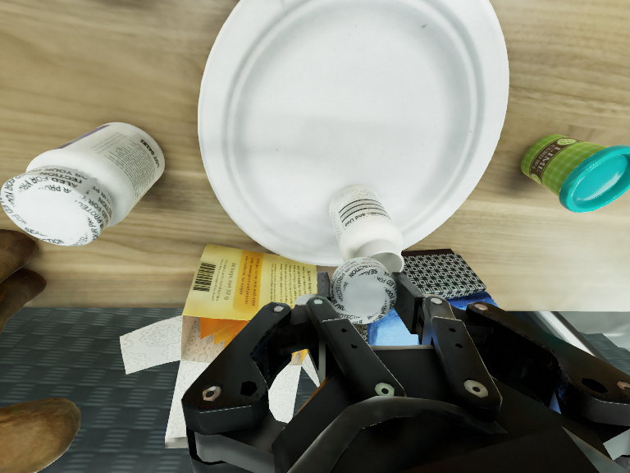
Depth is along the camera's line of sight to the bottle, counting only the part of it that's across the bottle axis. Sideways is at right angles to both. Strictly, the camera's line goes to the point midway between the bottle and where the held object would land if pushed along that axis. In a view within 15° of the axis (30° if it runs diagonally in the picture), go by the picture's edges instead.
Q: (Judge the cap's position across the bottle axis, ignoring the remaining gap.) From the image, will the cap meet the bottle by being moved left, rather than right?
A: No
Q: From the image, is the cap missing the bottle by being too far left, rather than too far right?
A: Yes
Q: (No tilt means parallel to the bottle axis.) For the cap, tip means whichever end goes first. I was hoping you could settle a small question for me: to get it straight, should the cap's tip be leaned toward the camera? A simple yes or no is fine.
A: Yes
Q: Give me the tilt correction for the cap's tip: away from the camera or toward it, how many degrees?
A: Toward the camera, 20°
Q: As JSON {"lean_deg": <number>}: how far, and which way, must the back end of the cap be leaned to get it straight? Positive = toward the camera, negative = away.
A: {"lean_deg": -20}
